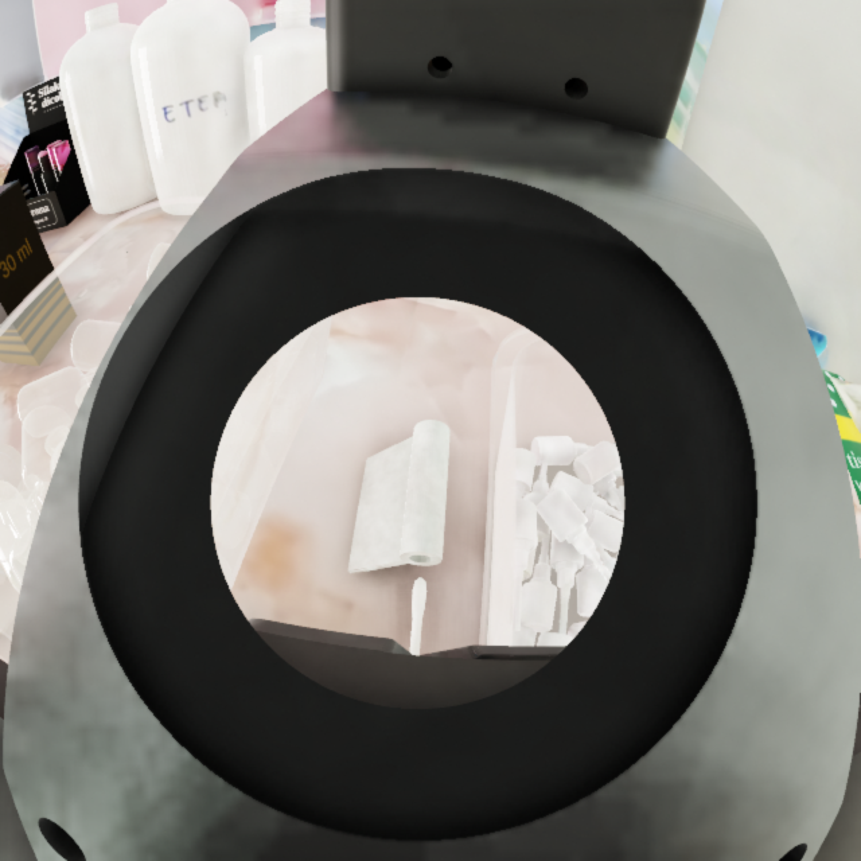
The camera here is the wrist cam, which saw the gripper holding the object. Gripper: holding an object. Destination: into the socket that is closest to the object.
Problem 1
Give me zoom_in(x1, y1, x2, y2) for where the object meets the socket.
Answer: zoom_in(350, 550, 490, 690)
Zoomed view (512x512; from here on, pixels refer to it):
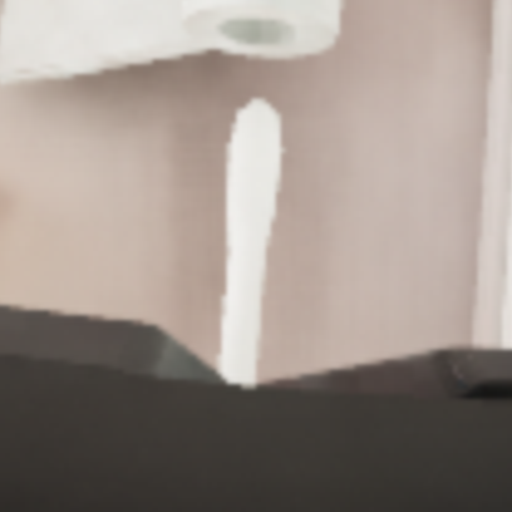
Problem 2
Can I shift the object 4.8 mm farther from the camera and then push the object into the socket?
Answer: No. That move goes the wrong way. Shift the object 4.8 mm closer to the camera. Then guide it straight in.
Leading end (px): x=259, y=102
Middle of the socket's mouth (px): x=259, y=32
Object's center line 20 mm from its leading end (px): x=240, y=335
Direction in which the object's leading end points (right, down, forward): [0.07, -0.80, 0.59]
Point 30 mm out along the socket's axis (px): x=227, y=393
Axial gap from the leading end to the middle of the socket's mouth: 4.6 mm
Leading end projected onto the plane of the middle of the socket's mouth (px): x=263, y=51
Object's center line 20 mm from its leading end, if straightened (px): x=239, y=335
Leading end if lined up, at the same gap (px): x=255, y=84
